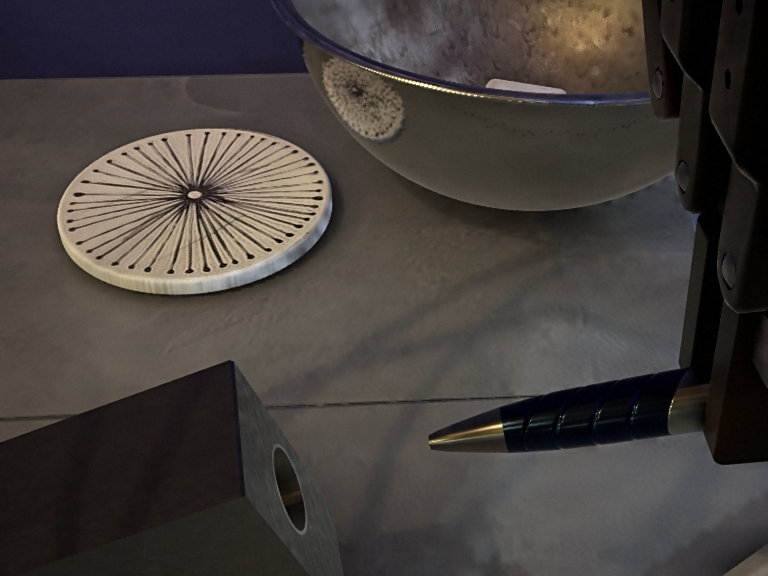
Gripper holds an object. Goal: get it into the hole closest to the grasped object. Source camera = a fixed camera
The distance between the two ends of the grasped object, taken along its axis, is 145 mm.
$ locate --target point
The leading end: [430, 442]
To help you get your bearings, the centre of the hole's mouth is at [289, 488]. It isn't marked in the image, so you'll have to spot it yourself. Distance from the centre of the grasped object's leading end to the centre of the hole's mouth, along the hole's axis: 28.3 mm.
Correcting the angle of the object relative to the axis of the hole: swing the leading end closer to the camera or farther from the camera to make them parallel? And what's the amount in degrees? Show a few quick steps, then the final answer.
If it were straight, the object would be seen about 85° from end-on
It's seen about 82° from end-on
Its tail end leans 85 - 82 = 3° closer to the camera, so its leading end points farther from the camera
Answer: 3° closer
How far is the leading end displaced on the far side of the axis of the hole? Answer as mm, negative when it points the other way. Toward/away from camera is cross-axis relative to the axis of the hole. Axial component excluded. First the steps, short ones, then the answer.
Leading end at [430, 442], hole at [289, 488]
Gap along the axis ≈ 28.3 mm
Pushed straight in, it lands at [288, 491]
Its miss has a component of 2.1 px closer to the camera
Scale that way ≈ 1.31 px/mm
Offset = 2.1 / 1.31 = 1.6 mm
Answer: -1.6
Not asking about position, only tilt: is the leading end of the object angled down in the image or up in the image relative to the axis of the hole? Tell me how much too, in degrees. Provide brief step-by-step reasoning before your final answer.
Leading end at [430, 442]
30 mm back along its center line: [592, 415]
If it were straight, that would be at [583, 389]
The difference has a component of 26.9 px down in the image
At about 5.6 px/mm, that's 26.9 / 5.6 = 4.8 mm
Its tail end leans asin(4.8 / 30) = 9° that way, so its leading end points up in the image
Answer: 9° up
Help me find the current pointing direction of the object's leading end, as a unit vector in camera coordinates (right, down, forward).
[-0.97, 0.19, 0.16]
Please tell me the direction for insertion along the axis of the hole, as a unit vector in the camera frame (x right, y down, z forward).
[-0.94, 0.34, 0.07]
